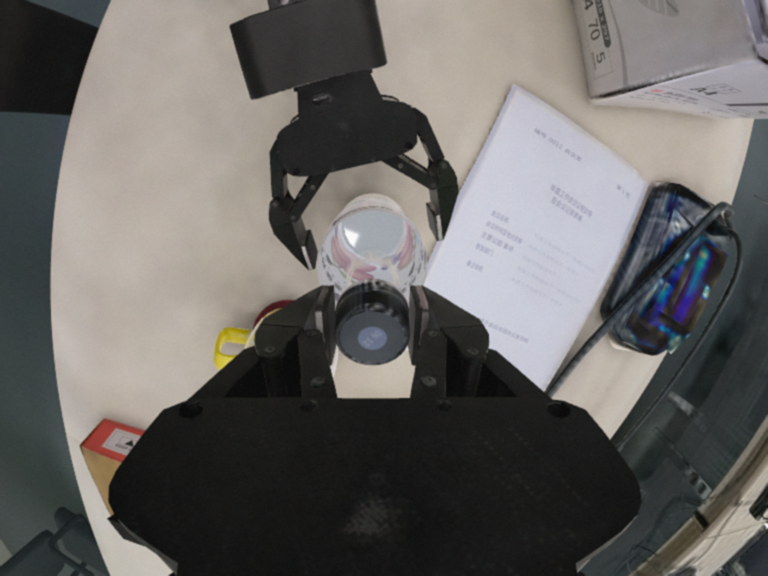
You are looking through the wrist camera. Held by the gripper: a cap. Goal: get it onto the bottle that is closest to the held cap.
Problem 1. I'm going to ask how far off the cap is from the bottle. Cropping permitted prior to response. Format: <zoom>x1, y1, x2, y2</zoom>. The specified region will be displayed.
<zoom>300, 240, 430, 370</zoom>
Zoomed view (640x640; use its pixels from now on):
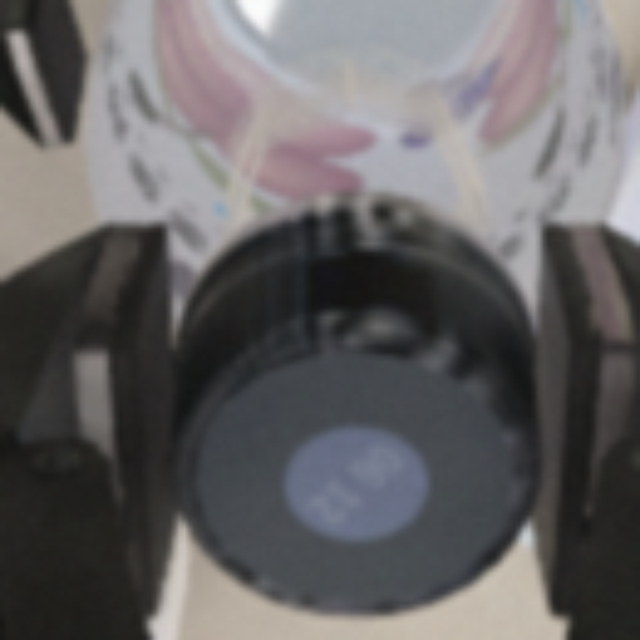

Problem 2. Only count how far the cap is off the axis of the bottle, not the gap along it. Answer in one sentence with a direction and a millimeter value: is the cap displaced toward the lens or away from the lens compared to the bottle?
It is displaced 5.1 mm away from the lens.

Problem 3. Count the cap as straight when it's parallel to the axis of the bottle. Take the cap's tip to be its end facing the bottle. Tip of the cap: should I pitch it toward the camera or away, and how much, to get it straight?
Away, 11°

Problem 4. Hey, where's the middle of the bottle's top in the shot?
(355, 230)

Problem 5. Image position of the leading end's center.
(355, 346)

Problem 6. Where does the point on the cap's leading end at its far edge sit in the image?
(357, 488)

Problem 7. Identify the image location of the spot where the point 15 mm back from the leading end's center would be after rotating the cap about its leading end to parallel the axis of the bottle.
(355, 414)

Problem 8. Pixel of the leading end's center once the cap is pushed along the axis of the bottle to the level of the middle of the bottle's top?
(354, 279)
